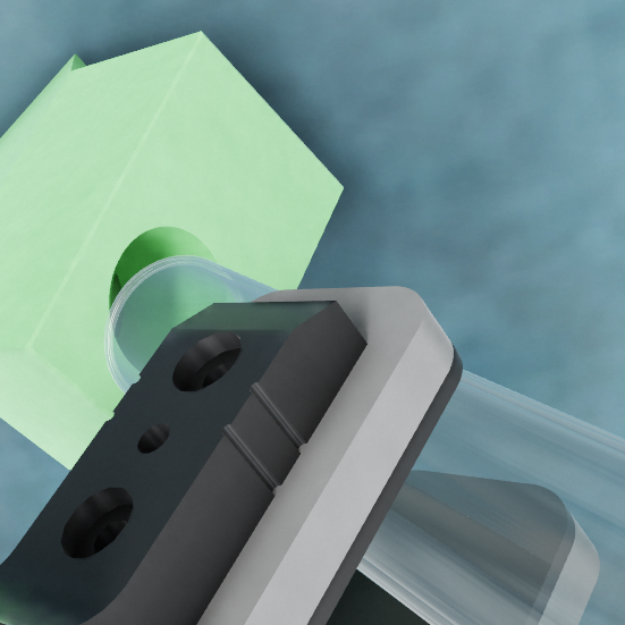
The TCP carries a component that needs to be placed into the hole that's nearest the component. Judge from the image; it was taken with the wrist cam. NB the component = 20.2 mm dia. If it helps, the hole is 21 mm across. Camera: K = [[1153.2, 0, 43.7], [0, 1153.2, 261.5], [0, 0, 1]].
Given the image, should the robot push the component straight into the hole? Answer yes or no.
No. Swing the component's tail end 15 degrees up in the image and 14 degrees away from the camera, pivoting on its leading end. Move the component 3.7 mm up in the image and 6.4 mm away from the camera. Then push it straight in.
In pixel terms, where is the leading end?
[175, 332]
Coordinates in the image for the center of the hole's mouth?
[170, 303]
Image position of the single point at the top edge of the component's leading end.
[183, 253]
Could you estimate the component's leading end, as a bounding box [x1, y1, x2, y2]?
[102, 253, 245, 408]
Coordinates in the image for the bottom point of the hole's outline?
[171, 382]
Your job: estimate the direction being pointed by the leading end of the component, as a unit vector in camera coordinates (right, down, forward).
[-0.35, -0.21, 0.92]
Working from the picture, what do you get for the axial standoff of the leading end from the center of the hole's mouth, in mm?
8.2 mm
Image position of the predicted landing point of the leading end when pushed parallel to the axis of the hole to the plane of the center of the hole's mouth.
[134, 332]
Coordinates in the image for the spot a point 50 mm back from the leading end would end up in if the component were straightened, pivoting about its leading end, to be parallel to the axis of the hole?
[544, 334]
